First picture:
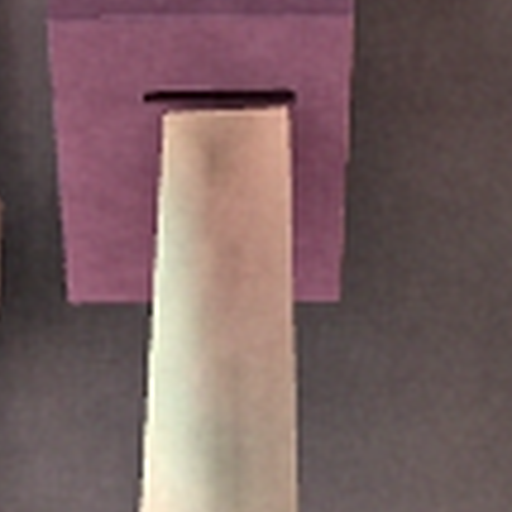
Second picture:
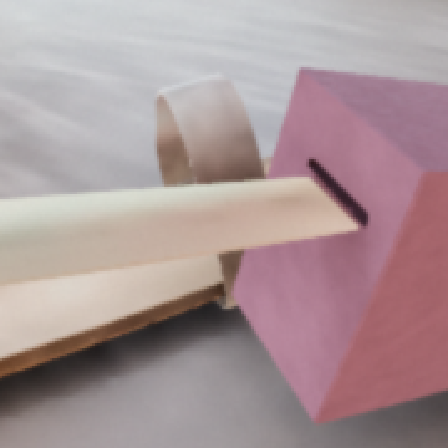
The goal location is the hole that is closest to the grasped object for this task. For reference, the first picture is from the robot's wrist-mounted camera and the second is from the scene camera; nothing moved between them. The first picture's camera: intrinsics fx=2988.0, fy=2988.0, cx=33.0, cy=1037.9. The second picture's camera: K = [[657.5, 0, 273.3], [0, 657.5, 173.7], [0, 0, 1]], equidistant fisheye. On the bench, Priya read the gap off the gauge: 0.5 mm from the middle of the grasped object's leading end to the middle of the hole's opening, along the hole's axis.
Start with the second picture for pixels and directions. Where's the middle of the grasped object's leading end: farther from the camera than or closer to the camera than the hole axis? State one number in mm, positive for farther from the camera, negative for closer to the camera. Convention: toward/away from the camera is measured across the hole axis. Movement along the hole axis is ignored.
0.3
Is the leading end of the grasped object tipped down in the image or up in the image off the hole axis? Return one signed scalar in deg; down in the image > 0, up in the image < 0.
-5
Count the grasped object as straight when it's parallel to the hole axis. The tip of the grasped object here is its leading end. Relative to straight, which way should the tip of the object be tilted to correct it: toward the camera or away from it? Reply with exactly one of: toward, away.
away
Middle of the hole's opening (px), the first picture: [219, 95]
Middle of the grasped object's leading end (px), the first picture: [226, 111]
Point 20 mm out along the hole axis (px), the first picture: [217, 258]
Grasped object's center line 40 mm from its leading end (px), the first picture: [224, 469]
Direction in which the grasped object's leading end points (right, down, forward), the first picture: [0.03, -0.93, 0.35]
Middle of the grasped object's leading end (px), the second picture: [332, 201]
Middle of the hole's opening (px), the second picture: [337, 188]
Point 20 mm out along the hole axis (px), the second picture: [190, 190]
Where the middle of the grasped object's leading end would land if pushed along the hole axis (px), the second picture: [336, 201]
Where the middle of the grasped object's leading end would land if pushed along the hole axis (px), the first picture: [226, 107]
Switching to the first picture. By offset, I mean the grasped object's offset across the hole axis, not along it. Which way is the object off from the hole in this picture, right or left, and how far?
Right, 0.7 mm
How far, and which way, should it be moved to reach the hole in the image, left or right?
0.7 mm left
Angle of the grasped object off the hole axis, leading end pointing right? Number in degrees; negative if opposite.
0
